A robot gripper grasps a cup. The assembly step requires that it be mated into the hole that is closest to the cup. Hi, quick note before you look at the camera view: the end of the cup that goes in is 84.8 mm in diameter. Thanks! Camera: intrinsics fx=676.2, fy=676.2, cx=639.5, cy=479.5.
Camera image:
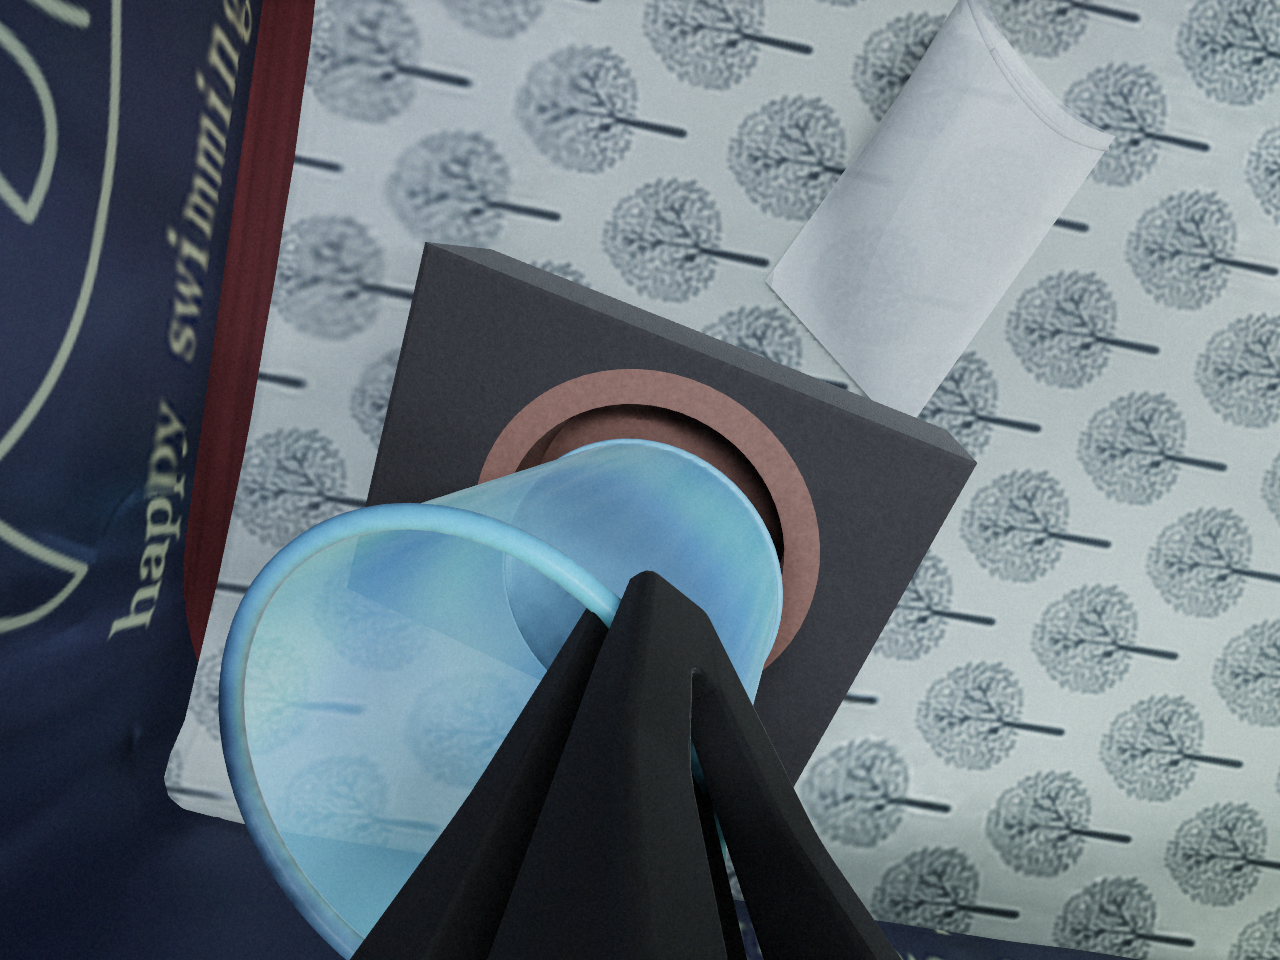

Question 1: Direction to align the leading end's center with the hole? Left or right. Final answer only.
Left
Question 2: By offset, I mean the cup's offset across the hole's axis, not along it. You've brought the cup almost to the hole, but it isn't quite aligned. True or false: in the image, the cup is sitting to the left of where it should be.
False
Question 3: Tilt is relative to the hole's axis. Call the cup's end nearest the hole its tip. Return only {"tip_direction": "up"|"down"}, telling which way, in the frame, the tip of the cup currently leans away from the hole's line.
{"tip_direction": "down"}
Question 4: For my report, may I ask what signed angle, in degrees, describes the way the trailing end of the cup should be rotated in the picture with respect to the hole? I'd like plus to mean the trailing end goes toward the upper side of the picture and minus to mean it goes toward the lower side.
-5°
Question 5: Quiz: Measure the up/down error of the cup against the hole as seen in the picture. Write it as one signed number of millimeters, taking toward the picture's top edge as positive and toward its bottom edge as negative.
-7.2 mm
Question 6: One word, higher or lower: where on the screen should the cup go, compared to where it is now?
higher
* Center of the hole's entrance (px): (636,547)
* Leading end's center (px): (635,583)
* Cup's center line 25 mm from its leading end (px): (604,615)
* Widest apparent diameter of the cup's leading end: 294 px
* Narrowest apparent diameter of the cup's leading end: 262 px
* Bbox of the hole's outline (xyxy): [502, 404, 783, 675]
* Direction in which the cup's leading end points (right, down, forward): [0.31, -0.19, 0.93]
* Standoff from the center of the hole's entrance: 9.3 mm
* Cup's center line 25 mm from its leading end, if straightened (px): (611,623)
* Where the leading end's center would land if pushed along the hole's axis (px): (642,570)
